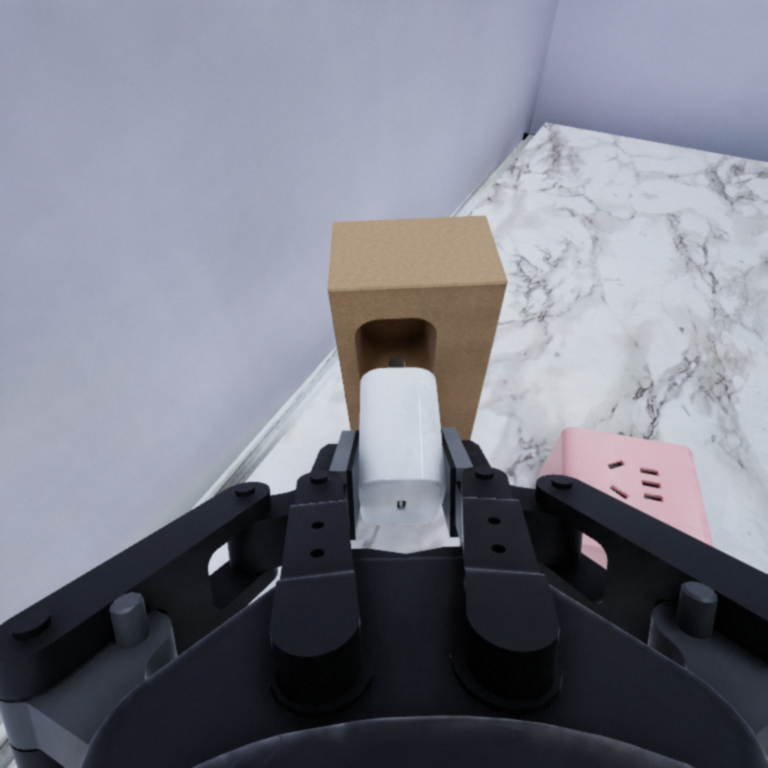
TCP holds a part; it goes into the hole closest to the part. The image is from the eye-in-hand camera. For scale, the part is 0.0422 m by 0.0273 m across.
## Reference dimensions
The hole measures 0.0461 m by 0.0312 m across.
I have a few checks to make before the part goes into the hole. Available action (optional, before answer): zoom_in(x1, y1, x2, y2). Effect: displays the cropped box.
zoom_in(240, 240, 520, 520)
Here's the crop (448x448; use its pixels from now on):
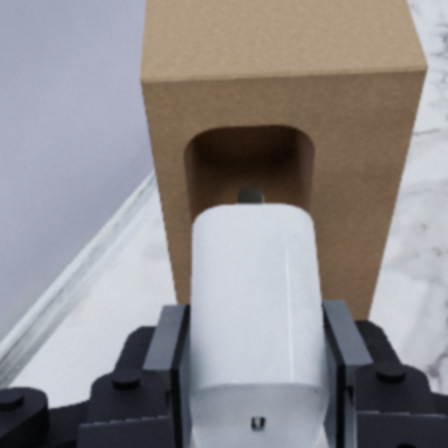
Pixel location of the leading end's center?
[250, 204]
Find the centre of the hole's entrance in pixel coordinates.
[249, 193]
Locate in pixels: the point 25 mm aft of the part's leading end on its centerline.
[253, 288]
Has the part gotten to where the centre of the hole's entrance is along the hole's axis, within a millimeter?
yes
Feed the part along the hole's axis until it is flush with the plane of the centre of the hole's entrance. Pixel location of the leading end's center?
[249, 202]
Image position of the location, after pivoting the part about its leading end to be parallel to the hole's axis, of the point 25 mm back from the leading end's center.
[255, 285]
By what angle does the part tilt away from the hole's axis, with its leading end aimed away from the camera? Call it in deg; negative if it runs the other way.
-3
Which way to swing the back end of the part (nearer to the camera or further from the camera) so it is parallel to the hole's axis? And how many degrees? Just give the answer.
3° nearer
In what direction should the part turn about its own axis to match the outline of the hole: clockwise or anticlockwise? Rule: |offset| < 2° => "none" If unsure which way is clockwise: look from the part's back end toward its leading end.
none
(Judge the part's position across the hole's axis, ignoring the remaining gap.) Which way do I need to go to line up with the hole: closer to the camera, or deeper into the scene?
Closer to the camera.
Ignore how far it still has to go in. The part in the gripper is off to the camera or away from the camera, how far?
Away from the camera, 3 mm.
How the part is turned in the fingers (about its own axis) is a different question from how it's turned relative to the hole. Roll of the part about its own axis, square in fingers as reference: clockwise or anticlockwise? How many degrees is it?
1° clockwise
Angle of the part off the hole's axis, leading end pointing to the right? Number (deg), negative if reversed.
1
